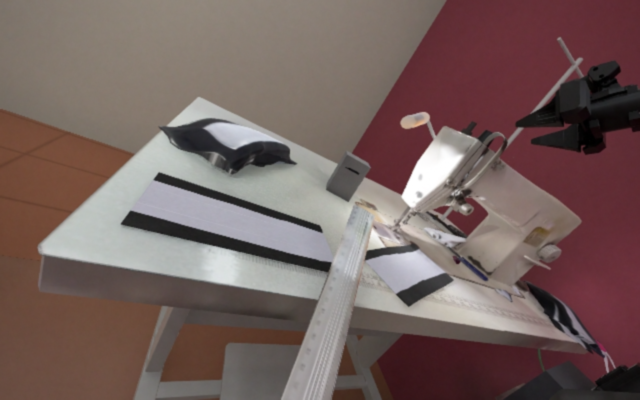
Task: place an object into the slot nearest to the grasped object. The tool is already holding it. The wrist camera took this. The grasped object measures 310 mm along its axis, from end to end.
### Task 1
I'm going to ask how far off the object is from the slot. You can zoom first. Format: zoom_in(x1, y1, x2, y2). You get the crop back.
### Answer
zoom_in(300, 130, 460, 290)
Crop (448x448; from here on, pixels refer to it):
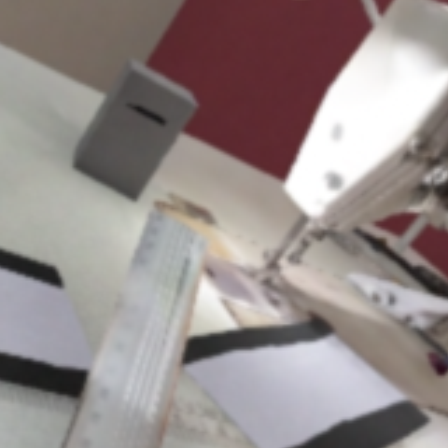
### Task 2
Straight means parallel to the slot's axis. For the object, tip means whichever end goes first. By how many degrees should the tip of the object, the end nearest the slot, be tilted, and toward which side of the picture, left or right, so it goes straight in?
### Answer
19° to the left
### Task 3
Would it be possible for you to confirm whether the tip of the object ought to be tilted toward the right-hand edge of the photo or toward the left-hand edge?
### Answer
It ought to be tilted toward the left-hand edge.
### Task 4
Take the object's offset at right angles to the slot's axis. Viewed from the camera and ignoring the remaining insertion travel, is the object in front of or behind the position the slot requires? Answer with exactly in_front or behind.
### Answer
in_front
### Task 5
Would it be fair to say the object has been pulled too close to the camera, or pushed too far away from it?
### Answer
pulled
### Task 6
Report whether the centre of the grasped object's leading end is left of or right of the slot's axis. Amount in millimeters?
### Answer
1.3 mm right
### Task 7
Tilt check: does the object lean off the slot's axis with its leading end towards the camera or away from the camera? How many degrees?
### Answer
8 degrees towards
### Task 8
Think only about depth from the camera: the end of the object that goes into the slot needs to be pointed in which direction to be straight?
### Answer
Away from the camera
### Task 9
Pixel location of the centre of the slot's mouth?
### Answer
[147, 113]
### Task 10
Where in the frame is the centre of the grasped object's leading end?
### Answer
[181, 224]
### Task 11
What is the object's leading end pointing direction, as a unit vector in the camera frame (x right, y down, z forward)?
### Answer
[0.32, -0.55, 0.77]
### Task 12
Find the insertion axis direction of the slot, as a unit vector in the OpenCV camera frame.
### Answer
[0.05, -0.37, 0.93]
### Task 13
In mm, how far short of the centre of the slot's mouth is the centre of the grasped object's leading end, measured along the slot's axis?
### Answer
Can't tell exactly from this far: about 162 to 212 mm. A closer look would help.
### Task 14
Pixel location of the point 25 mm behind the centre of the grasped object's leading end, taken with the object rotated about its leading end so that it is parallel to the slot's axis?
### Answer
[188, 249]
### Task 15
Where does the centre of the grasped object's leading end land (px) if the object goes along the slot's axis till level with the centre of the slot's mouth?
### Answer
[147, 108]
